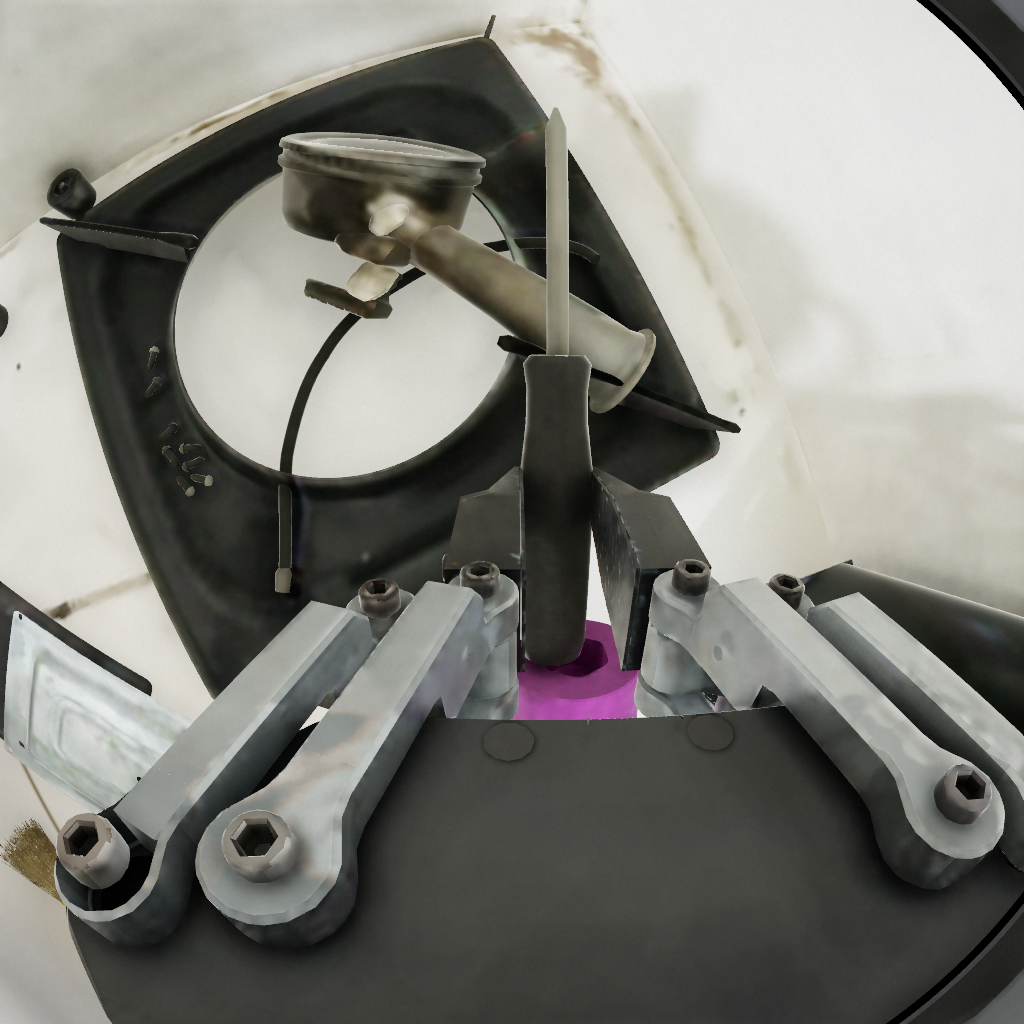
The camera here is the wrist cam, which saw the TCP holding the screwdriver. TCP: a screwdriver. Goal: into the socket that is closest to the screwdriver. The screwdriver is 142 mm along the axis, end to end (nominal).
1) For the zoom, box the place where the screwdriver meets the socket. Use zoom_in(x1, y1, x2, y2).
zoom_in(350, 380, 690, 720)
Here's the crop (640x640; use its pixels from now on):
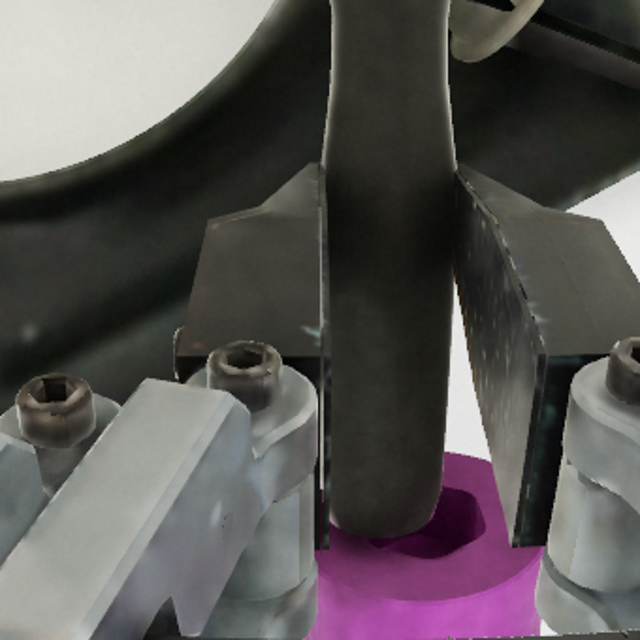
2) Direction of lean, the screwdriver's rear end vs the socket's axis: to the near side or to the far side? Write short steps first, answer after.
If it were straight, the screwdriver would be seen about 53° from end-on
It's seen about 56° from end-on
Its rear end leans 56 - 53 = 3° to the far side, so its leading end points to the near side
Answer: far side
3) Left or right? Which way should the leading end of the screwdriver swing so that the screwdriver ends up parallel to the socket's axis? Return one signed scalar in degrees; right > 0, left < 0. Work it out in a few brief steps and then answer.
Leading end at [378, 515]
50 mm back along its center line: [387, 187]
If it were straight, that would be at [366, 194]
The difference has a component of 21.3 px right
At about 7.81 px/mm, that's 21.3 / 7.81 = 2.7 mm
Its rear end leans asin(2.7 / 50) = 3° that way, so its leading end points left
Answer: 3
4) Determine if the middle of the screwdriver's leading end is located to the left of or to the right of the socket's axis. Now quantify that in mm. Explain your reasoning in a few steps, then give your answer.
Leading end at [378, 515], socket at [422, 518]
Gap along the axis ≈ 1.2 mm
Pushed straight in, it lands at [378, 521]
Its miss has a component of 44.5 px left
Scale that way ≈ 6.7 px/mm
Offset = 44.5 / 6.7 = 6.6 mm
Answer: left, 6.6 mm
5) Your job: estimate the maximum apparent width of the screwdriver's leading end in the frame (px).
110 px
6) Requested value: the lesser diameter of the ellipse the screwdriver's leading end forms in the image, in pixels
60 px
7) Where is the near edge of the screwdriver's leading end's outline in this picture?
[377, 546]
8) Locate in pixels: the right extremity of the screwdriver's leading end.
[433, 516]
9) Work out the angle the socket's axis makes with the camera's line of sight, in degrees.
53 degrees
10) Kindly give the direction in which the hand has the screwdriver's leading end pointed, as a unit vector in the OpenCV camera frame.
[0.00, 0.95, 0.31]
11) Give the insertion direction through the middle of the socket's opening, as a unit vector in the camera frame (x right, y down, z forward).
[0.06, 0.93, 0.37]
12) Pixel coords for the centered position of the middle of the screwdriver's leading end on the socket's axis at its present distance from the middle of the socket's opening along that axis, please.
[422, 512]
